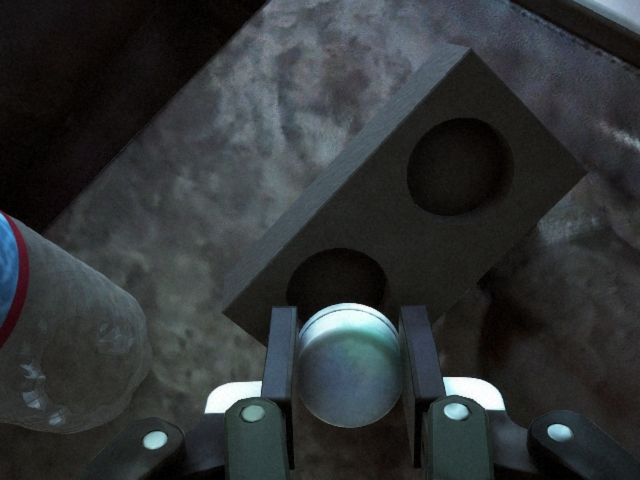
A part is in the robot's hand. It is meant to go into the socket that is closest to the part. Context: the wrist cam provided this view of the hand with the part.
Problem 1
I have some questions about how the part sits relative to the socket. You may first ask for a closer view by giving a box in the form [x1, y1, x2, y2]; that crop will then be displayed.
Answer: [190, 180, 490, 480]
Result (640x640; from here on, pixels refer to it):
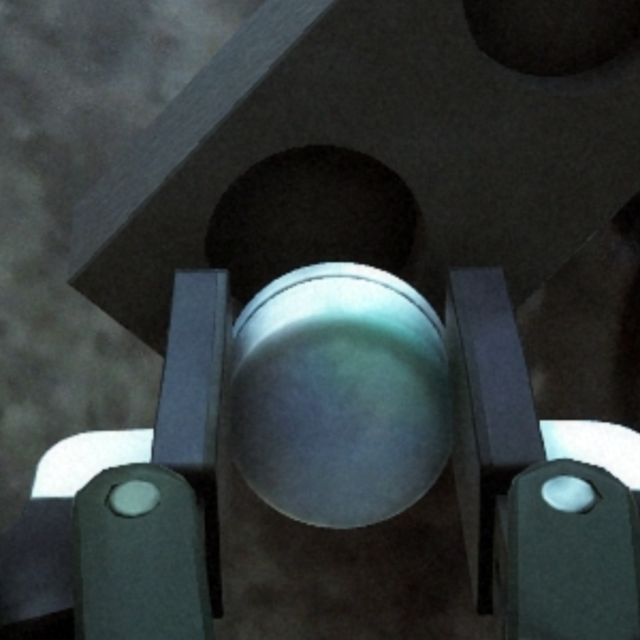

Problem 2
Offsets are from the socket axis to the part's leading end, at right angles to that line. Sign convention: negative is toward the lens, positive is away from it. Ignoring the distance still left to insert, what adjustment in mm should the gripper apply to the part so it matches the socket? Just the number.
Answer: -10.4

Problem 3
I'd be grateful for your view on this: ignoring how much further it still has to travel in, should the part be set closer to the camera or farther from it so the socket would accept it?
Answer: closer

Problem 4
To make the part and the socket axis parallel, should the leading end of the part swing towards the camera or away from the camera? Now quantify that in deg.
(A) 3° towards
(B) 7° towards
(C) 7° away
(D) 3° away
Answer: B

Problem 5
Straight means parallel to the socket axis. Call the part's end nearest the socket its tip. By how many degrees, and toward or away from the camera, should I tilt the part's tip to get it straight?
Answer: 7 degrees, toward the camera.
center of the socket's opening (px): (316, 251)
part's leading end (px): (338, 371)
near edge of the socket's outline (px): (288, 149)
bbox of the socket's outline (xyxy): [205, 145, 427, 351]
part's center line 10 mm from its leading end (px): (341, 403)
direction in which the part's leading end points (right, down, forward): [0.00, -0.21, 0.98]
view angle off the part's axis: 22°
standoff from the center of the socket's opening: 14.1 mm
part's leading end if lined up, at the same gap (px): (329, 295)
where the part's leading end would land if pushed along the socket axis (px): (325, 323)
